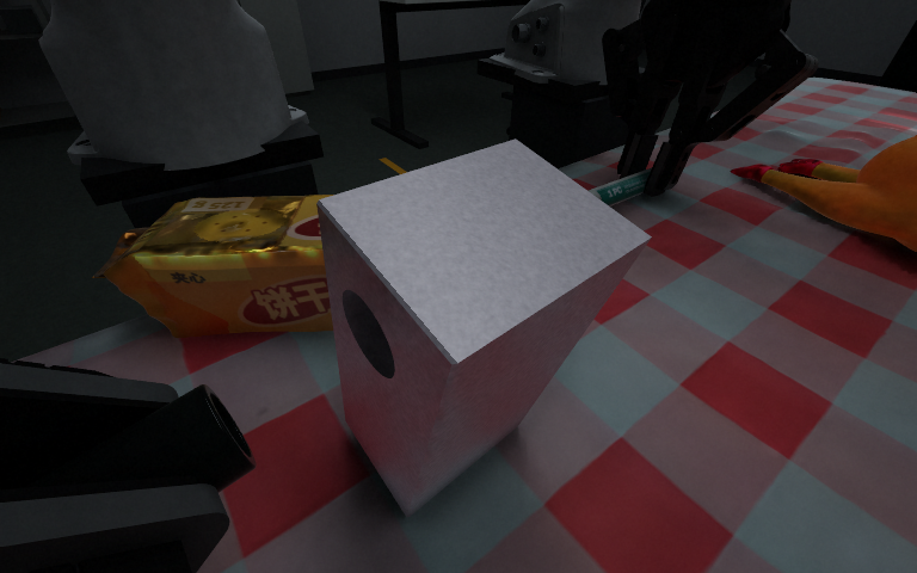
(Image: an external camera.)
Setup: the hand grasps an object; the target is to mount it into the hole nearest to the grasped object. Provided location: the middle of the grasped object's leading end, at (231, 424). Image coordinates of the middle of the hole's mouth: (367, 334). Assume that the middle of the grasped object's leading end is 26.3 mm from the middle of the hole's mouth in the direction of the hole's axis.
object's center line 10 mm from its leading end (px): (164, 466)
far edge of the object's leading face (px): (235, 421)
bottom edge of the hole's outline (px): (390, 378)
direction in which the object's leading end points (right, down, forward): [0.75, -0.47, 0.47]
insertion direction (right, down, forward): [0.76, -0.40, 0.51]
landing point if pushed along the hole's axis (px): (371, 347)
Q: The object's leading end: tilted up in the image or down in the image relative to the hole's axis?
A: up
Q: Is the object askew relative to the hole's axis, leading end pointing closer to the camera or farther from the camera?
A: closer
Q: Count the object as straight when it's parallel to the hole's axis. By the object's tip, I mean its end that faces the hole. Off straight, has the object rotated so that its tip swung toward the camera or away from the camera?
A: Toward the camera
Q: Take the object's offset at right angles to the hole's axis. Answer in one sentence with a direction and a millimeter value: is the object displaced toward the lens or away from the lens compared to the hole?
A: It is displaced 1.4 mm away from the lens.
